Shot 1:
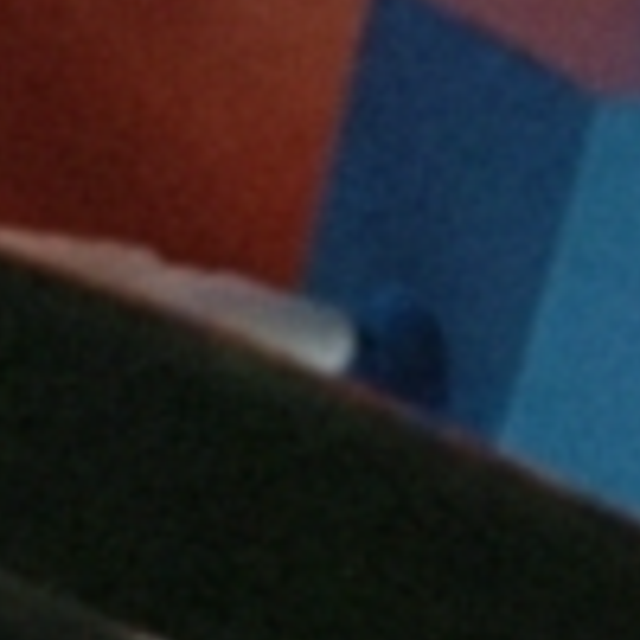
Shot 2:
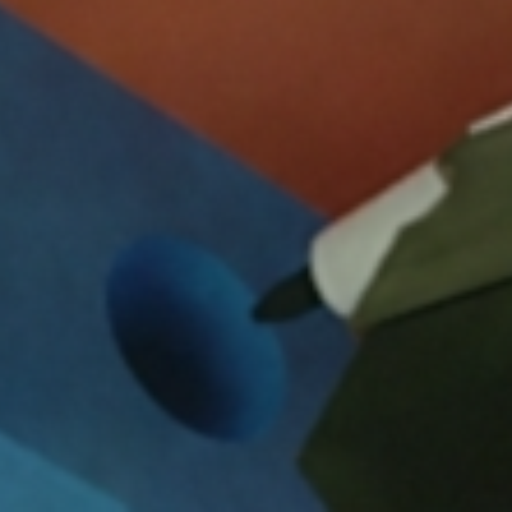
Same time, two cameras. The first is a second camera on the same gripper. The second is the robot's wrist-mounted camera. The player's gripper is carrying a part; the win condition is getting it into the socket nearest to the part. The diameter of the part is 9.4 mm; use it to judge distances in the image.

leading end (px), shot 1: [376, 343]
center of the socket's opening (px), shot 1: [399, 365]
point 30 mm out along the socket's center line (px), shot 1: [51, 404]
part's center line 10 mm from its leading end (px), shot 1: [282, 334]
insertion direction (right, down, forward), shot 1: [0.82, -0.10, 0.57]
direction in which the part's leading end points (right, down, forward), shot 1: [0.71, 0.04, 0.70]
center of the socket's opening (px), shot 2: [197, 336]
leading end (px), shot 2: [255, 316]
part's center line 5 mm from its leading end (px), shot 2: [337, 274]
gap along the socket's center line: 2 mm
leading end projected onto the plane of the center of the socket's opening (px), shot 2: [224, 342]
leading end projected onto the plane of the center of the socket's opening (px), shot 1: [399, 341]
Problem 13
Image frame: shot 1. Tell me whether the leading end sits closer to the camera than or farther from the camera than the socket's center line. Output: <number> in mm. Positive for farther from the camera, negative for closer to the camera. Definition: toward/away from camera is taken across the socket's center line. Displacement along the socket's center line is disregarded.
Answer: 0
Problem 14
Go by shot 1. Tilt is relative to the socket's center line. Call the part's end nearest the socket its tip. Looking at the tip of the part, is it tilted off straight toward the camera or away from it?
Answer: Away
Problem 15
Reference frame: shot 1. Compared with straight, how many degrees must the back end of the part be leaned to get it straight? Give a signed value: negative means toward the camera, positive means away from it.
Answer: +10.3°
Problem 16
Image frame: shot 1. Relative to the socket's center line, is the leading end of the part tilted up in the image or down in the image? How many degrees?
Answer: 7.8 degrees down
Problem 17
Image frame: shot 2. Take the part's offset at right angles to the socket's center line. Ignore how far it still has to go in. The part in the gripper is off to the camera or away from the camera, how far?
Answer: Away from the camera, 2 mm.
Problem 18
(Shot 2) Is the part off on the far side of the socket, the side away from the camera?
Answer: Yes
